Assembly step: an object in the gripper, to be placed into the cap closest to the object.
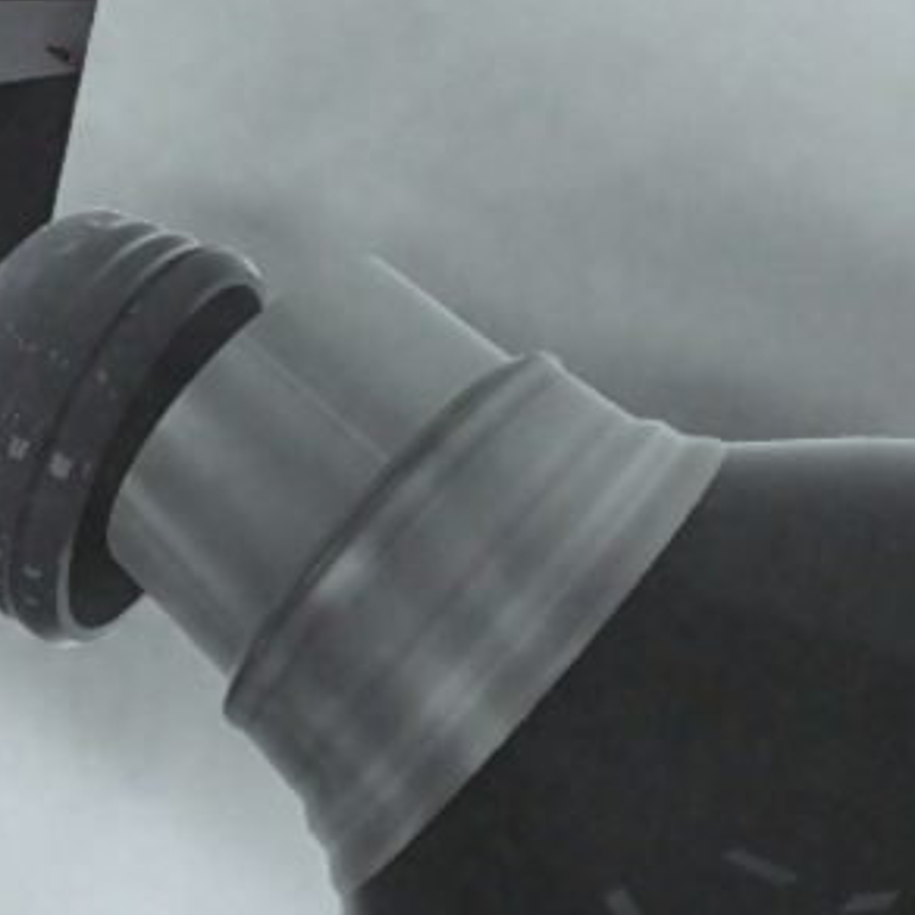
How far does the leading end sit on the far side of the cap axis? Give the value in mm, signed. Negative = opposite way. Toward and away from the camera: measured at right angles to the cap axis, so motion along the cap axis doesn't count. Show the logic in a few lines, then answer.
Leading end at (260, 417), cap at (178, 455)
Gap along the axis ≈ 6.8 mm
Pushed straight in, it lands at (192, 386)
Its miss has a component of 16.6 px towards the camera
Scale that way ≈ 3.39 px/mm
Offset = 16.6 / 3.39 = 4.9 mm
So: -4.9
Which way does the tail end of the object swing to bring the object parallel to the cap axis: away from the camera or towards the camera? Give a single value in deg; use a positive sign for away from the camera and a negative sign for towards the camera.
5
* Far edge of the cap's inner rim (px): (222, 469)
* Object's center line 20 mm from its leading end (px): (441, 581)
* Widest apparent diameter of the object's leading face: 399 px
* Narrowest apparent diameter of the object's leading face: 125 px
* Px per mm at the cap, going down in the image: 10.9
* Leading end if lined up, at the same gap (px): (242, 486)
